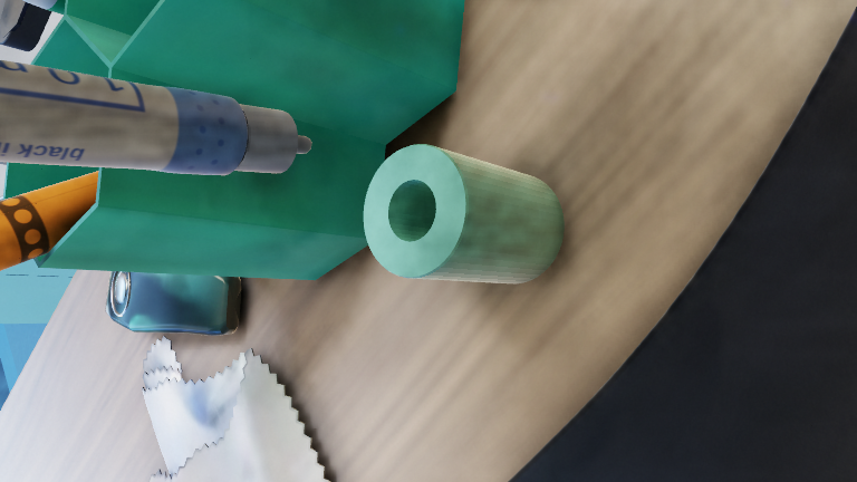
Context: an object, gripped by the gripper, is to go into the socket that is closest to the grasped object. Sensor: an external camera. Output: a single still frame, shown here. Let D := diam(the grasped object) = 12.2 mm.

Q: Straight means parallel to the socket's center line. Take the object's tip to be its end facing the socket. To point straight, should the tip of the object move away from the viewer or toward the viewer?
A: away
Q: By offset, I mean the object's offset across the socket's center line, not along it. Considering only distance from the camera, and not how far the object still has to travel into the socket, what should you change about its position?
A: Move it farther from the camera
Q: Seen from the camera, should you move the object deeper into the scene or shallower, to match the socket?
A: Deeper
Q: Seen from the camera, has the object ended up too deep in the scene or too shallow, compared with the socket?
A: Too shallow
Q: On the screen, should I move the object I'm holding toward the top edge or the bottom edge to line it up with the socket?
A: bottom
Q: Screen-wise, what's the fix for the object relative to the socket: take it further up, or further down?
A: Take it further down on the screen.
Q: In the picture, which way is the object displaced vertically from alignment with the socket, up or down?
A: Up
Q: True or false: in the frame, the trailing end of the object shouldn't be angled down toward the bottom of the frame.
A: True
